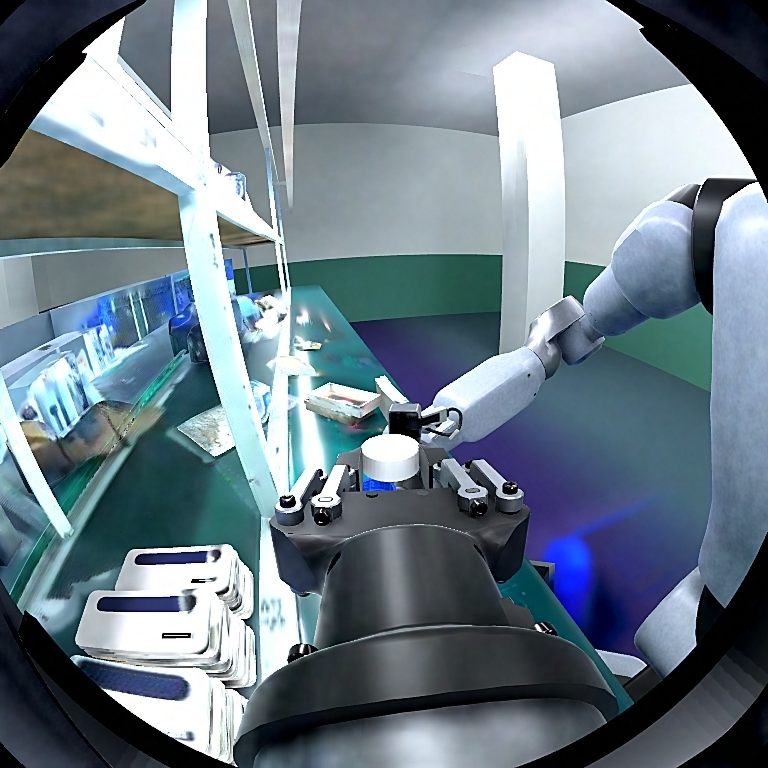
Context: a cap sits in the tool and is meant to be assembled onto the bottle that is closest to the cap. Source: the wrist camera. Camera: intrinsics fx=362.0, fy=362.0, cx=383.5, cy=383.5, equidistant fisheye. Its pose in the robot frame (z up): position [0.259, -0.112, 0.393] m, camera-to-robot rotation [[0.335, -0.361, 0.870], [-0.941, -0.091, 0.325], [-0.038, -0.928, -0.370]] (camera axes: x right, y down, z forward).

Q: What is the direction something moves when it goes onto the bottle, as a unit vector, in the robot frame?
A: [0.00, 0.00, -1.00]
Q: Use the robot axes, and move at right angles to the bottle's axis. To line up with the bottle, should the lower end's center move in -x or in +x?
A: +x
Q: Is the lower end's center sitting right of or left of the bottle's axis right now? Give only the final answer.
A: Right
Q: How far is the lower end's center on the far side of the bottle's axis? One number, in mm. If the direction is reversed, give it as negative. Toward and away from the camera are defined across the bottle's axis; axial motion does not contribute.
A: -7
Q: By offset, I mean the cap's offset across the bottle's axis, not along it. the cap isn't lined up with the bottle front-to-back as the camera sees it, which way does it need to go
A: back, away from the camera
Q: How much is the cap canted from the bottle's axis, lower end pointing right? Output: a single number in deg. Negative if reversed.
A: 0
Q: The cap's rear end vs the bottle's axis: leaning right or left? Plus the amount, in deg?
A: 0°
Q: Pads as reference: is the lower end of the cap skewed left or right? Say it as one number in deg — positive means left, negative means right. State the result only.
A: 0
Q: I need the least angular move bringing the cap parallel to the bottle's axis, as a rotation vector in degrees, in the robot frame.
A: [1, -4, 0]
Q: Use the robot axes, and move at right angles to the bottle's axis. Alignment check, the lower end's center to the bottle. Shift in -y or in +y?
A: +y
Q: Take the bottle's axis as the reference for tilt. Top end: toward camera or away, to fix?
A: toward
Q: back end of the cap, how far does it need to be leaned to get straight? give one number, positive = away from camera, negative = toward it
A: -5°
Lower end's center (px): (390, 466)
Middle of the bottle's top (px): (374, 490)
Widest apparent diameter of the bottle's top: 44 px
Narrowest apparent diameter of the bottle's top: 27 px
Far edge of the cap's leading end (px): (389, 453)
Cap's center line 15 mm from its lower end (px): (390, 446)
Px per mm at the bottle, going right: 1.4
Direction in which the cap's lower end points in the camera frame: [0.03, 0.96, 0.29]
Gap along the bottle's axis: 24 mm
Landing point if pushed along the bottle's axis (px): (391, 496)
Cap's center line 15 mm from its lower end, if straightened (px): (390, 447)
